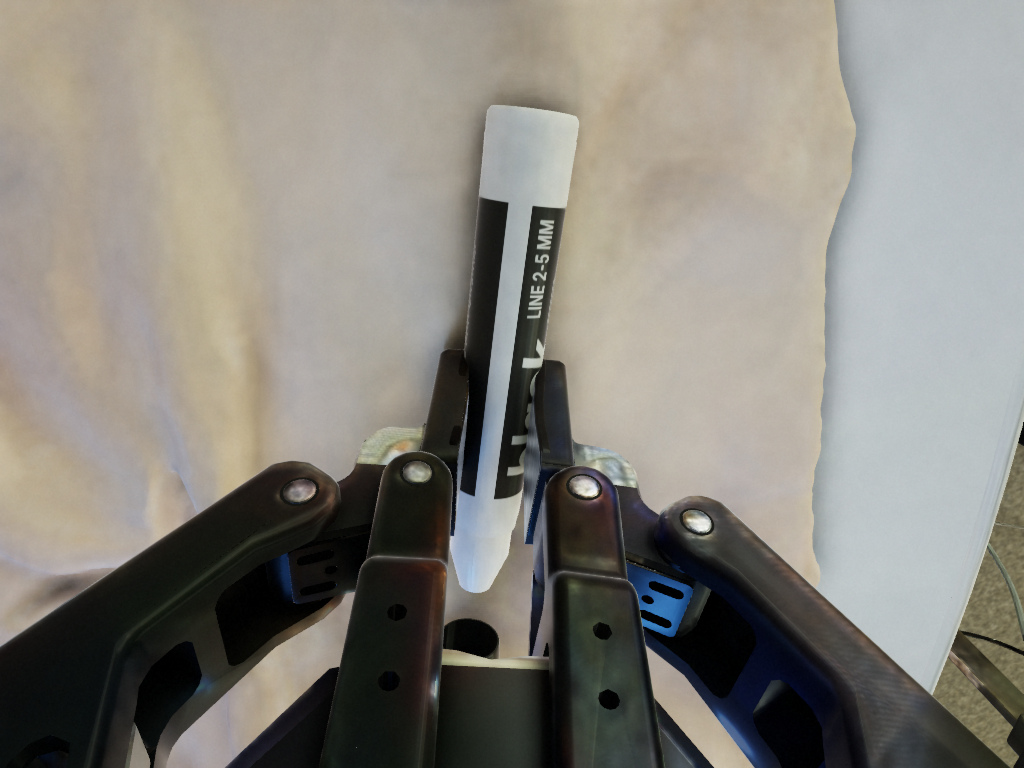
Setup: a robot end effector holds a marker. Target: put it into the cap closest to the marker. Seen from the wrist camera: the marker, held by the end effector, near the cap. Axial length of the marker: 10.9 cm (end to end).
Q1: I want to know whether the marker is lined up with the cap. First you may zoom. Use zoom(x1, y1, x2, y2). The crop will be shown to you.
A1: zoom(290, 390, 660, 760)
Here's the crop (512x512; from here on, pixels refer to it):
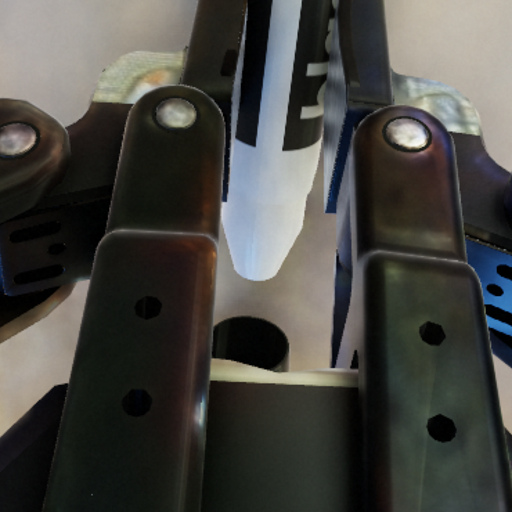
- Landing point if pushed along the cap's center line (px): [247, 338]

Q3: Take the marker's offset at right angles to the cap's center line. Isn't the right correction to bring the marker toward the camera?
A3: Yes
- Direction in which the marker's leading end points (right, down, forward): [-0.12, 0.94, 0.33]
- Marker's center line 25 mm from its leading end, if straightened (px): [270, 143]

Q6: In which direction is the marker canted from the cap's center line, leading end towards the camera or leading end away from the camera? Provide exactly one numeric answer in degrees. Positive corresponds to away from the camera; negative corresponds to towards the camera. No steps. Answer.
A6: 1
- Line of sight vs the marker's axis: 53°
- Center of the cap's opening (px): [248, 343]
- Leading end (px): [256, 266]
